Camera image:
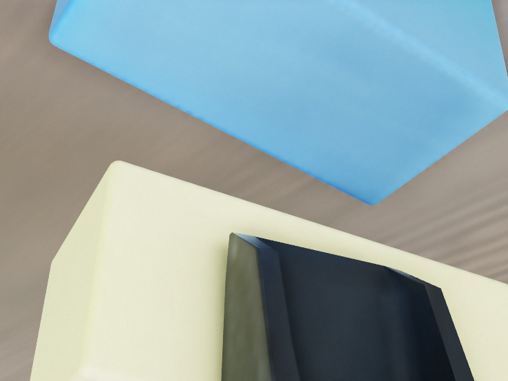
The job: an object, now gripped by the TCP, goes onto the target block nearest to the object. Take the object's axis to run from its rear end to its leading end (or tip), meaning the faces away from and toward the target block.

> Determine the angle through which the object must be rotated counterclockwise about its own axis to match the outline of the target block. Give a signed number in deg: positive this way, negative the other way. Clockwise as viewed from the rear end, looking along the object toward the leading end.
-9

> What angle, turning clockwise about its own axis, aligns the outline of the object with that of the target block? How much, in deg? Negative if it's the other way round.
+9

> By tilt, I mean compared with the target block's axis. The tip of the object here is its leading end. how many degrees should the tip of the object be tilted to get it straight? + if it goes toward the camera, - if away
-4°

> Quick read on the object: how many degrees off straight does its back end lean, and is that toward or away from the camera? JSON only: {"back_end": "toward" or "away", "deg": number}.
{"back_end": "away", "deg": 4}

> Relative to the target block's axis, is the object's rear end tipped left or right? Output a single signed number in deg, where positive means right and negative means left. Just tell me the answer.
-1

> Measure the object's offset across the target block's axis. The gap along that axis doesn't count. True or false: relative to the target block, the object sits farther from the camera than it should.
True

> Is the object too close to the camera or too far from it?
Too far
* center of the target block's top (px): [282, 76]
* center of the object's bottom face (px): [276, 270]
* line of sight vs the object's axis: 59 deg
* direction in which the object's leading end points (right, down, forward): [0.09, -0.86, 0.51]
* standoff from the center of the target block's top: 19 mm
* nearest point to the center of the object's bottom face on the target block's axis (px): [281, 179]
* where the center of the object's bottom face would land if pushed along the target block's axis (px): [277, 173]
